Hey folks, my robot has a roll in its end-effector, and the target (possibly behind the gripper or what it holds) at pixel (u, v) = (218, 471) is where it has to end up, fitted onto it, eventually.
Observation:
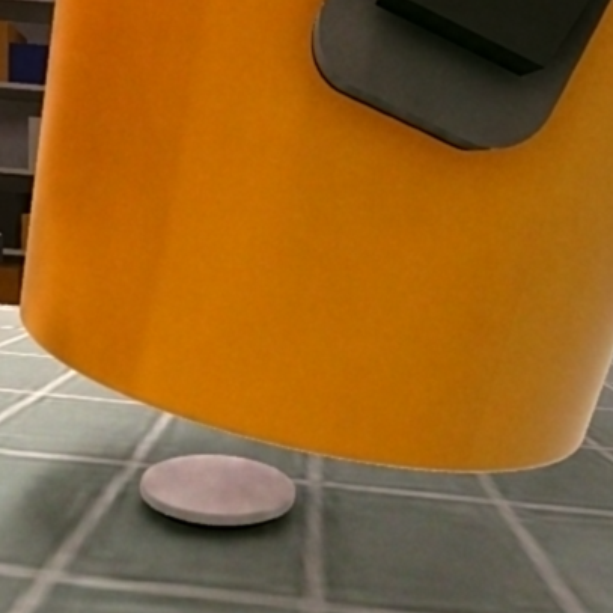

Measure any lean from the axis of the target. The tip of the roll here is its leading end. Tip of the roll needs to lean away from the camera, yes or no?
No

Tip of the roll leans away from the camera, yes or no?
Yes

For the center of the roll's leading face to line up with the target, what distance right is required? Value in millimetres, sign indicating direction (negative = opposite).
-12.6

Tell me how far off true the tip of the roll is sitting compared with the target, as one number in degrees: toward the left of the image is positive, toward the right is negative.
7.3°

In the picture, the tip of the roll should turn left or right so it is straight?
right

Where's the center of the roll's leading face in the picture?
(298, 352)

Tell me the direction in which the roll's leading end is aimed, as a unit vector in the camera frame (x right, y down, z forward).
[-0.20, 0.94, 0.26]

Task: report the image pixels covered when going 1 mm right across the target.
5.4

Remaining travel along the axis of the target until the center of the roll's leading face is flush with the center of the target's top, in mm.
24.0 mm

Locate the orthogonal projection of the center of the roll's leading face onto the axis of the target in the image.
(227, 345)

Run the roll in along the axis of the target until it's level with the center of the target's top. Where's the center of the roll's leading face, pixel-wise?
(286, 479)

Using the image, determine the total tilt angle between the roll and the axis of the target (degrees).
8.1
